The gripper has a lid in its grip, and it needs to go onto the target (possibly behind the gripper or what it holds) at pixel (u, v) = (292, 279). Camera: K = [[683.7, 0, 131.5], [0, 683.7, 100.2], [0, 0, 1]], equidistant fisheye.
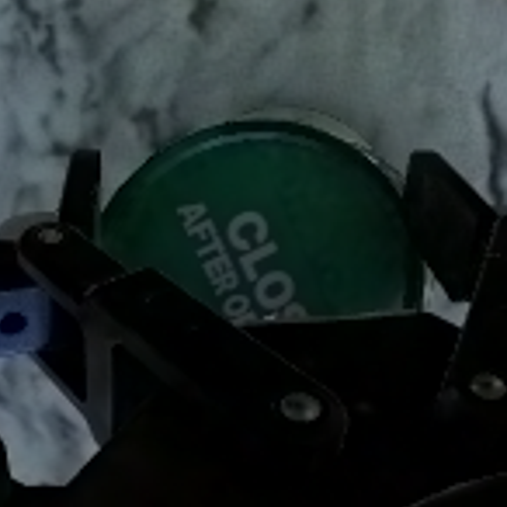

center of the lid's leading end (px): x=254, y=294
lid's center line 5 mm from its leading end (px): x=258, y=298
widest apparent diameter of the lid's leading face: 342 px
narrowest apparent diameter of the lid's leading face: 320 px
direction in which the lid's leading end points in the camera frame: [-0.01, 0.06, 1.00]
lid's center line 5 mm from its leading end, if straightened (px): x=254, y=302
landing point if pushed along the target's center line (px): x=255, y=263

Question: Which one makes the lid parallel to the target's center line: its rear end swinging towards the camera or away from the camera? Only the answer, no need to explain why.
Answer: away

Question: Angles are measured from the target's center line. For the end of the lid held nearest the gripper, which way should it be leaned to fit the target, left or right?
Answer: left

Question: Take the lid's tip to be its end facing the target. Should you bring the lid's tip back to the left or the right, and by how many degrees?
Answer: The right, 11.6°

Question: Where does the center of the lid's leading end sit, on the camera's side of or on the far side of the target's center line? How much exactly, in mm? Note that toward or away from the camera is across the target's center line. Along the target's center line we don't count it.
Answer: 5.8 mm to the camera's side

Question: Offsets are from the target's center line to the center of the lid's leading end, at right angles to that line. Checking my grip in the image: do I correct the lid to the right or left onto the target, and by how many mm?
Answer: Right, 10.3 mm
